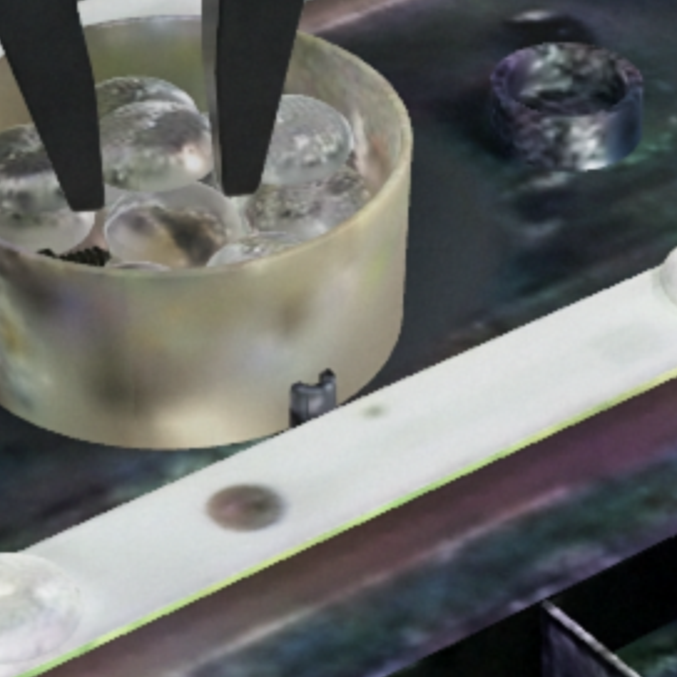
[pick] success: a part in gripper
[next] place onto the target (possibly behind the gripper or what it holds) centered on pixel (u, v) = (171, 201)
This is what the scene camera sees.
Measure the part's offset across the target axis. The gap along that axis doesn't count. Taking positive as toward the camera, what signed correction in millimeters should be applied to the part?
+3 mm
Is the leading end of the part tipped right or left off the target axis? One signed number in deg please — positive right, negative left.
1
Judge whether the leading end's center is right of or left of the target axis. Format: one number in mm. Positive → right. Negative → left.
-2
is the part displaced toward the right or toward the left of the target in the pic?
toward the left
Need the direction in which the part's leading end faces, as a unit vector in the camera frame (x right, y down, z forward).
[0.04, 0.83, 0.55]
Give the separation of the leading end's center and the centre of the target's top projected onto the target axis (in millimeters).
4 mm
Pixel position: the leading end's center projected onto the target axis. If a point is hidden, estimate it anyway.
[169, 170]
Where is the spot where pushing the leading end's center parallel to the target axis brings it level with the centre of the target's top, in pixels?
[154, 187]
